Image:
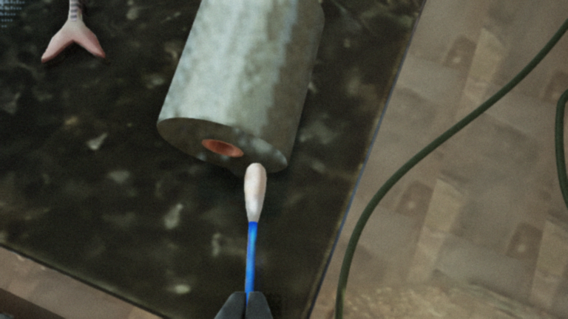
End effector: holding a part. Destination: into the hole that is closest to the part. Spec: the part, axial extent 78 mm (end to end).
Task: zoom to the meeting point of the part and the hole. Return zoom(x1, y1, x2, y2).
zoom(130, 110, 330, 310)
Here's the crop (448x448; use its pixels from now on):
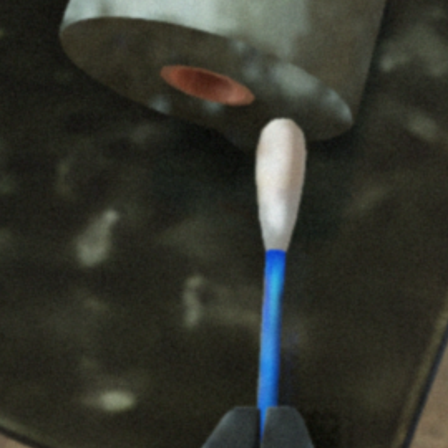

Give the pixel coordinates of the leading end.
(283, 120)

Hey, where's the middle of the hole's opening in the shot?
(207, 86)

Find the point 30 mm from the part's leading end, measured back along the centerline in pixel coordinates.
(269, 370)

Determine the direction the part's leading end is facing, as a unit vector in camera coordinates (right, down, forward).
[0.02, -0.92, 0.40]

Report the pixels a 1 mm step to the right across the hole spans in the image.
8.0

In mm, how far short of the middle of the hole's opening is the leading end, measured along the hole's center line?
3.0 mm

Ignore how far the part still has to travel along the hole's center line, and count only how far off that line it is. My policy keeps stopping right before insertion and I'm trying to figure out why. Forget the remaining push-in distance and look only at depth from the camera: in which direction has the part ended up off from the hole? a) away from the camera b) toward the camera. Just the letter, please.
b

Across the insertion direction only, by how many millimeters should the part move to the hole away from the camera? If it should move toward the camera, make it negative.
+4.8 mm

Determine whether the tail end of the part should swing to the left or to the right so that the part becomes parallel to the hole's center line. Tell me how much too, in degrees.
Left, 11°

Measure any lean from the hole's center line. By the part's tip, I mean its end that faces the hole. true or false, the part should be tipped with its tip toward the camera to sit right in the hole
true
